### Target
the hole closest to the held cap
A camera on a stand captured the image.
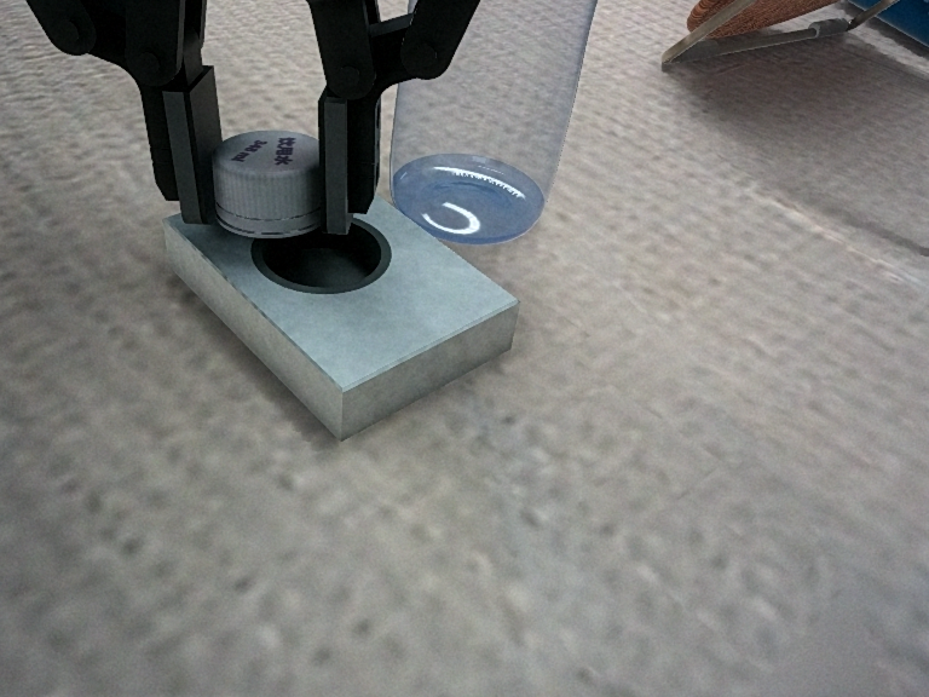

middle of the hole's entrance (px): (322, 250)
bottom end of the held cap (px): (273, 212)
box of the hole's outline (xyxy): [261, 217, 381, 287]
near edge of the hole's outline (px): (324, 287)
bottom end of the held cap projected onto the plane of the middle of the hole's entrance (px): (274, 235)
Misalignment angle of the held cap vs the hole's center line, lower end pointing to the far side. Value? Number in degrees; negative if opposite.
-7
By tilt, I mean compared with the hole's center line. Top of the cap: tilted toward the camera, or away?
Away
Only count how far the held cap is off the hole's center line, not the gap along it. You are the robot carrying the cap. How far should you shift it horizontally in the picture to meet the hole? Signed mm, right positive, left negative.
+13 mm
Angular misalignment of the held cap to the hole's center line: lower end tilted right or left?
right
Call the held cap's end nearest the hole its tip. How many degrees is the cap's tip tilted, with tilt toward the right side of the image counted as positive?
2°
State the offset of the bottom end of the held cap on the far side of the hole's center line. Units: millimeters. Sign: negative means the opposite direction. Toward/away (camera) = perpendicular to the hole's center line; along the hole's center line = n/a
+7
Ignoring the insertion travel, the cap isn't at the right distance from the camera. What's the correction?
Bring it closer to the camera.
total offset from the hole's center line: 15 mm
